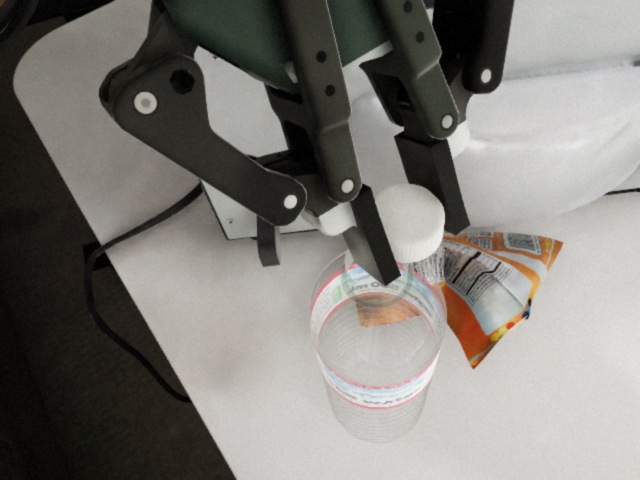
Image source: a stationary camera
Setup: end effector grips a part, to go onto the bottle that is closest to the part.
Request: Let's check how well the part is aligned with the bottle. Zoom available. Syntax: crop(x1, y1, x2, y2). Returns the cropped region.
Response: crop(280, 180, 520, 420)
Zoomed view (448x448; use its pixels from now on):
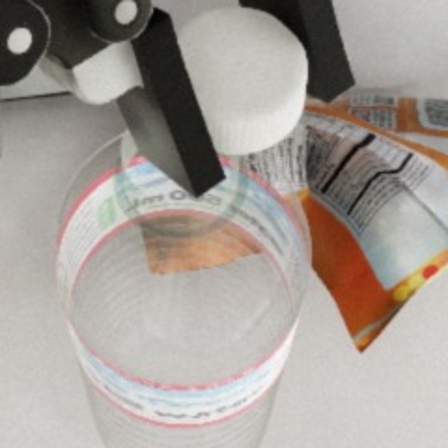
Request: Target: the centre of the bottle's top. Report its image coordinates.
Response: (180, 175)
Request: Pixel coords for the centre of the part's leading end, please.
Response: (233, 93)
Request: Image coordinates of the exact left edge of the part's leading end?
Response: (163, 90)
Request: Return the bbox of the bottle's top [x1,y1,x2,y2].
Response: [112, 117, 248, 238]
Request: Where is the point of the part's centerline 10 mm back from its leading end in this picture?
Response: (235, 65)
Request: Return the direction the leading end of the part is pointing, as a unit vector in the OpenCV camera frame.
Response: [0.10, 0.51, 0.85]
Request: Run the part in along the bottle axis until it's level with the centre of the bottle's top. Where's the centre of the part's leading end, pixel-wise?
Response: (229, 137)
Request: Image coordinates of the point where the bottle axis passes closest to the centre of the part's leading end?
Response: (180, 133)
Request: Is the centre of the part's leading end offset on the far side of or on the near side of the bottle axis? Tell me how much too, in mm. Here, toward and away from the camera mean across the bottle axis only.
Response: far side, 9.7 mm
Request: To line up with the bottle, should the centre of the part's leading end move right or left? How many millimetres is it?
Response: left, 9.9 mm
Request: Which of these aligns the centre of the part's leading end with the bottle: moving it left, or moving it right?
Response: left
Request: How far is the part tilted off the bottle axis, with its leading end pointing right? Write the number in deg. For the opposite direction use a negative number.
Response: 1
